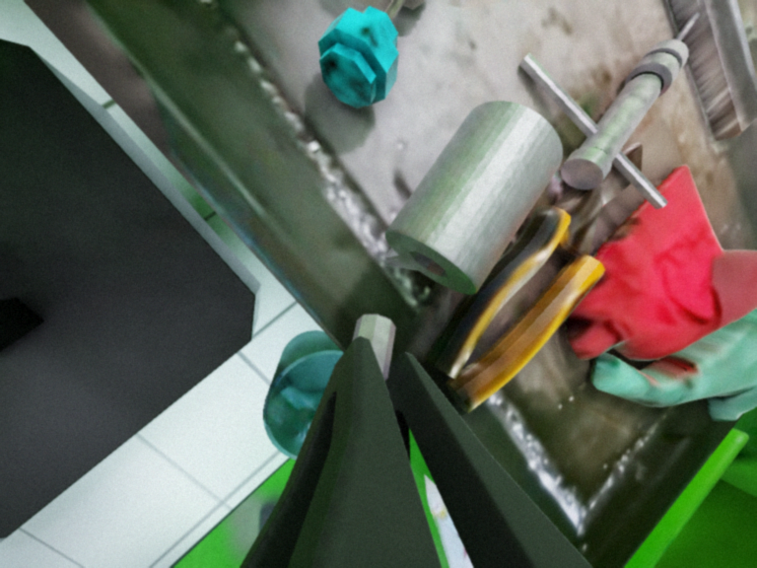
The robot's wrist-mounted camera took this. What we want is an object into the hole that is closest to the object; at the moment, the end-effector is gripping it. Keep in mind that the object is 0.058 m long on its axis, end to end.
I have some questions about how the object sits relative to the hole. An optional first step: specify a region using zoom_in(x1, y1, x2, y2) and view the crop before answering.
zoom_in(320, 210, 490, 380)
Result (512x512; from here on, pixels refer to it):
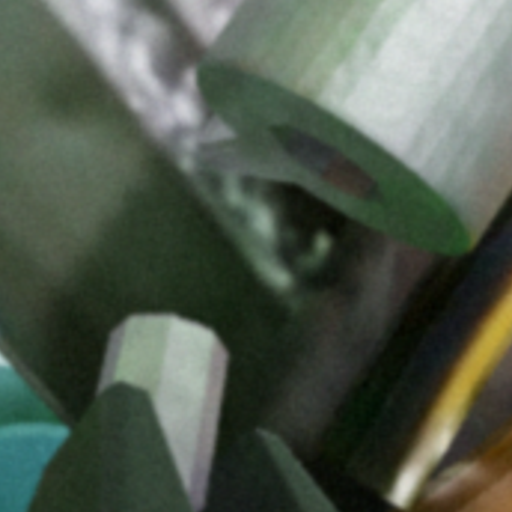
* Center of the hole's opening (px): [326, 164]
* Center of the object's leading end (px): [170, 337]
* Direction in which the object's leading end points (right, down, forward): [0.17, -0.84, 0.51]
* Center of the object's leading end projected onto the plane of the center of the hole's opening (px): [301, 146]
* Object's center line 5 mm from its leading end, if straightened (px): [143, 377]
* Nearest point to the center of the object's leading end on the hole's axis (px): [196, 355]
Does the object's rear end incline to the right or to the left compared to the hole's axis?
Right
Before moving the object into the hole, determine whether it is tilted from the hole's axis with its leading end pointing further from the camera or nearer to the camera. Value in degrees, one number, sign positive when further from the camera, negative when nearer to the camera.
26
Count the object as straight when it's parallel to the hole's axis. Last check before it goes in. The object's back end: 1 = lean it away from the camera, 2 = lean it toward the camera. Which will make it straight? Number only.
1
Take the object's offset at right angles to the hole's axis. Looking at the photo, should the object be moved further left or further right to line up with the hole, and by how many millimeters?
Further right, 3 mm
